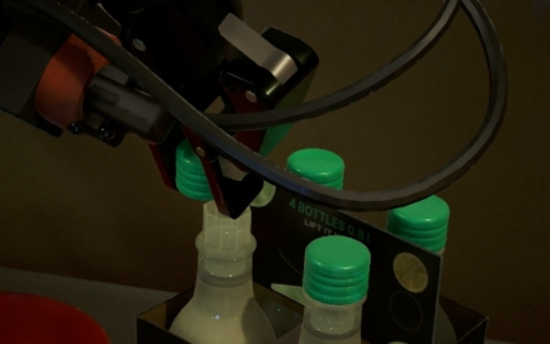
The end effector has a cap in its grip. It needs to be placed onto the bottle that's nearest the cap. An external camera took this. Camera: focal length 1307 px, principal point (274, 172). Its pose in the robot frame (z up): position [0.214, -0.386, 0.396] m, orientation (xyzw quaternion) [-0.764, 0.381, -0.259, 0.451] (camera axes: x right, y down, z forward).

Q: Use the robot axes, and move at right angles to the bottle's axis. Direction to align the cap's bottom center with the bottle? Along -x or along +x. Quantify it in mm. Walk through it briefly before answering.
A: Move right ≈ 8.6 mm, along [0.59, -0.80, 0.00]
Move farther from the camera ≈ -4.2 mm, along [0.80, 0.59, 0.00]
x: 8.6 × 0.59 + -4.2 × 0.8 = 1.7 mm
Answer: 1.7 mm +x

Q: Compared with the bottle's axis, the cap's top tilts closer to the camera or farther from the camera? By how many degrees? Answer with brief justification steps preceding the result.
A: Bottom at (207, 184)
10 mm back along its center line: (207, 164)
If it were straight, that would be at (208, 163)
The difference has a component of 1.0 px closer to the camera
At about 1.12 px/mm, that's 1.0 / 1.12 = 0.9 mm
Its top leans asin(0.9 / 10) = 5° that way, so its bottom points farther from the camera
Answer: 5 degrees closer

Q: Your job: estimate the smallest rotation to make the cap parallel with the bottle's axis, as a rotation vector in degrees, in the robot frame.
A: [-2, 5, 0]

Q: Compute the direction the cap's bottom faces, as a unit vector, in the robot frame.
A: [0.08, 0.03, -1.00]

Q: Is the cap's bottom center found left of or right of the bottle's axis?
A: left

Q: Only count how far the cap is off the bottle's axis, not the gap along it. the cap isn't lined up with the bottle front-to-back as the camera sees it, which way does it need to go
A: forward, toward the camera

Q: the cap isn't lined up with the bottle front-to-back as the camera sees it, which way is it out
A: back, away from the camera

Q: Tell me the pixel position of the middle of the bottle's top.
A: (227, 208)

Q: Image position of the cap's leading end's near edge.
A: (206, 202)

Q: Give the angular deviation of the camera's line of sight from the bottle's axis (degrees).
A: 61

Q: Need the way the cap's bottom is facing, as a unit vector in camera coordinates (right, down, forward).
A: [-0.03, 0.85, 0.53]

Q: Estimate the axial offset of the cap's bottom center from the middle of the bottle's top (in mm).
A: 8.5

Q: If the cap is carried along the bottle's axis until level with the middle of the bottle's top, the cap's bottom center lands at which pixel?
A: (206, 203)
